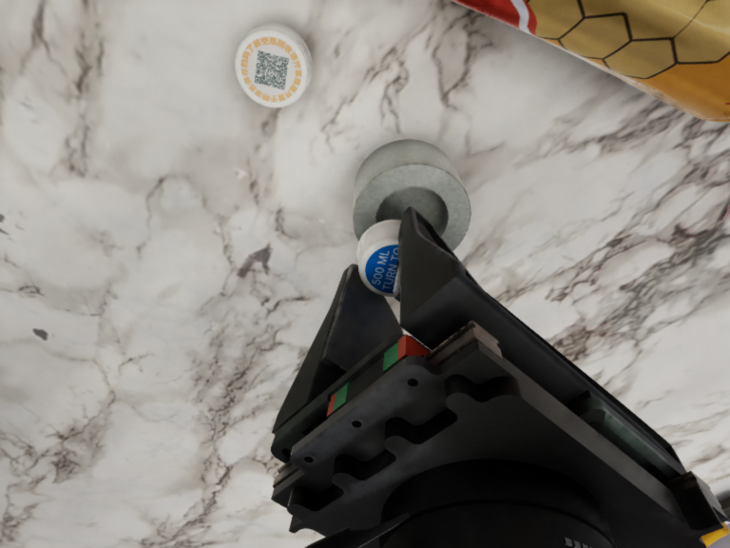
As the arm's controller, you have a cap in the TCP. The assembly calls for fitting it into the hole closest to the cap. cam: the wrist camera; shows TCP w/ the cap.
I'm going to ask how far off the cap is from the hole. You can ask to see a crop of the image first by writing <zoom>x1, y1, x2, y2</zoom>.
<zoom>300, 190, 470, 360</zoom>
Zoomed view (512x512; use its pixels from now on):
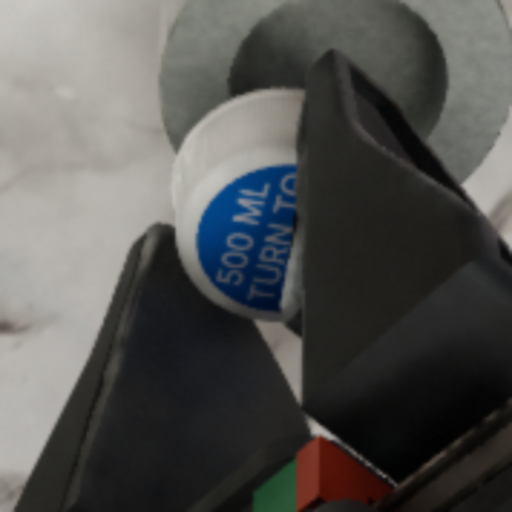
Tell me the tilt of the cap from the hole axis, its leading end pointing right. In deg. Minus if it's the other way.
0
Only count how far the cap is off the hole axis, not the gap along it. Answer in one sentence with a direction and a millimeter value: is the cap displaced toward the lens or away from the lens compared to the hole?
It is displaced 8.1 mm away from the lens.
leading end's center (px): (279, 181)
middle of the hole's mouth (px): (337, 90)
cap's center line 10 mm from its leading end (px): (283, 220)
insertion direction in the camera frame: [-0.01, -0.57, 0.82]
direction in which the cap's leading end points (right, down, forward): [-0.01, -0.58, 0.81]
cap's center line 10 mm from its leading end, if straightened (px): (283, 219)
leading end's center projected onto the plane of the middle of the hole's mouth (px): (275, 149)
